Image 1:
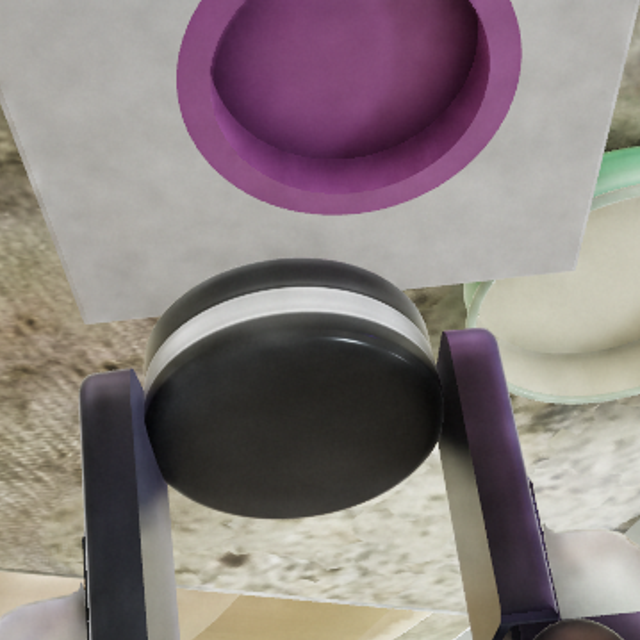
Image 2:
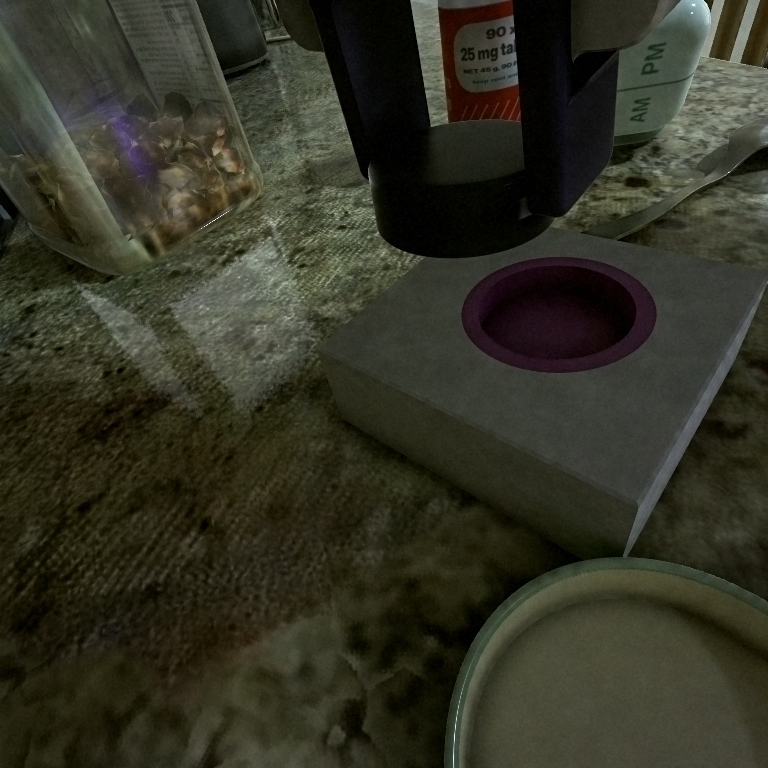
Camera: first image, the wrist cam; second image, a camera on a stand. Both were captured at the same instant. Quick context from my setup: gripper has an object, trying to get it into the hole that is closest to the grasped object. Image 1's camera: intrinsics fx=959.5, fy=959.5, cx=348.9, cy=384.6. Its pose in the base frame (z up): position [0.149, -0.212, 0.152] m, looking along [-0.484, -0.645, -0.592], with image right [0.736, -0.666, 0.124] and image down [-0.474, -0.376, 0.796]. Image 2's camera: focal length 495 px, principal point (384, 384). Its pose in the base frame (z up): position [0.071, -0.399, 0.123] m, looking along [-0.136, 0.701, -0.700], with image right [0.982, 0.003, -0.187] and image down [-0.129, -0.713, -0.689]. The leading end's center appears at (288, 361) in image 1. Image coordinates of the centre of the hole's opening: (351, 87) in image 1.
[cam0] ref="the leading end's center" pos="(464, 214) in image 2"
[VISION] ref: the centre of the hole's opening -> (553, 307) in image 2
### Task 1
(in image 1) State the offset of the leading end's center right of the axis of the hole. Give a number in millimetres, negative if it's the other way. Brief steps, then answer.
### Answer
Leading end at (288, 361), hole at (351, 87)
Gap along the axis ≈ 34.9 mm
Pushed straight in, it lands at (269, 193)
Its miss has a component of 96.3 px left
Scale that way ≈ 6.44 px/mm
Offset = 96.3 / 6.44 = 15.0 mm
So: -15.0

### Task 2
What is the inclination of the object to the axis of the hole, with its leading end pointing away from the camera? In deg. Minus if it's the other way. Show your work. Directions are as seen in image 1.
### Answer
If it were straight, the object would be seen about 52° from end-on
It's seen about 48° from end-on
Its back end leans 52 - 48 = 4° toward the camera, so its leading end points away from the camera
So: 4

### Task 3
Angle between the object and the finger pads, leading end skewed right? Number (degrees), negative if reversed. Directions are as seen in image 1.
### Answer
0

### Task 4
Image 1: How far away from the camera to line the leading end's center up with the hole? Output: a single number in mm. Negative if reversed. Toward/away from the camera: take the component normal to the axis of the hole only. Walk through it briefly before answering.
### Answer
Image 1: leading end at (288, 361), hole at (351, 87)
Image 2: leading end at (464, 214), hole at (553, 307)
Let g be the gap along the axis, d the offset away from image 1's camera, and s the offset to the right in image 1
s ≈ -14.9 mm
In image 1 it looks 34.3 mm out along the axis: 0.6 g + 0.8 d + 0.07 s = 34.3
In image 2 it looks 20.6 mm out along the axis: 0.79 g - 0.57 d - 0.23 s = 20.6
Solving: g = 34.8 mm, d = 18.1 mm
So: -18.1
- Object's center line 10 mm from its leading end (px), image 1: (294, 416)
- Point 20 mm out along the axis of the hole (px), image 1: (369, 177)
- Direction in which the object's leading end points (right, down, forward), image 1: [-0.13, -0.76, 0.64]
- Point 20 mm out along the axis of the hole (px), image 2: (557, 244)
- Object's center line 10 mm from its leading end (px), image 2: (462, 170)
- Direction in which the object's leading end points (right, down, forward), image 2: [0.14, 0.72, 0.68]
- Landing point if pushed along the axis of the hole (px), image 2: (473, 332)

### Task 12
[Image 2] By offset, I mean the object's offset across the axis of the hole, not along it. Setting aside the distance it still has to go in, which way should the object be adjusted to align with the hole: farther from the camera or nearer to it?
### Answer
Farther
